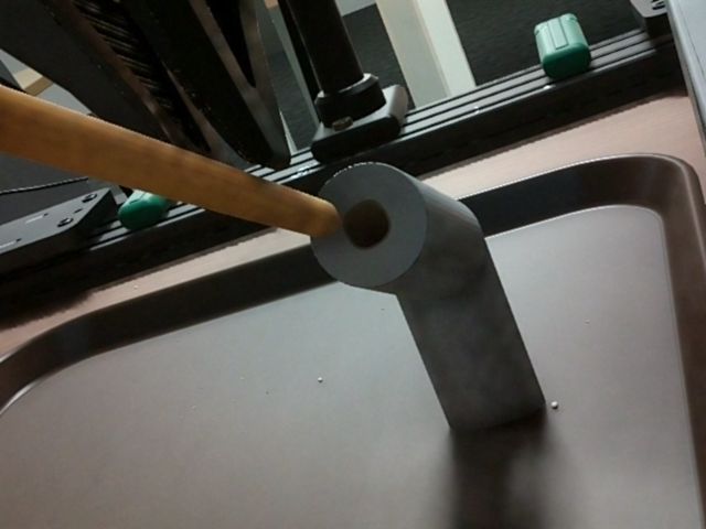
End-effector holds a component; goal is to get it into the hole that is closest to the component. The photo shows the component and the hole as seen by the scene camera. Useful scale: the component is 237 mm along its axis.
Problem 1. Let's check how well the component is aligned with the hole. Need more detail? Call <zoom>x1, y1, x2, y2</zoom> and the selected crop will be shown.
<zoom>280, 140, 440, 300</zoom>
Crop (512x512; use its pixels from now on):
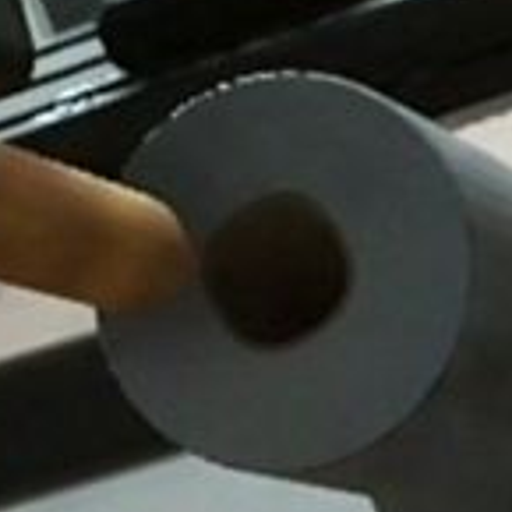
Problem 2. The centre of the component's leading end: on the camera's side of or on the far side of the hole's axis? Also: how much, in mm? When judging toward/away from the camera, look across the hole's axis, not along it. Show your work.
Leading end at [145, 259], hole at [277, 272]
Gap along the axis ≈ 10.6 mm
Pushed straight in, it lands at [202, 278]
Its miss has a component of 69.5 px away from the camera
Scale that way ≈ 13.78 px/mm
Offset = 69.5 / 13.78 = 5.0 mm
Answer: 5.0 mm to the far side
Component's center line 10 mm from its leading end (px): [87, 241]
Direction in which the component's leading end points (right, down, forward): [0.34, 0.08, 0.94]
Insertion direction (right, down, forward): [0.34, 0.08, 0.94]
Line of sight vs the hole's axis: 20°
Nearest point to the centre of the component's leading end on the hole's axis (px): [224, 253]
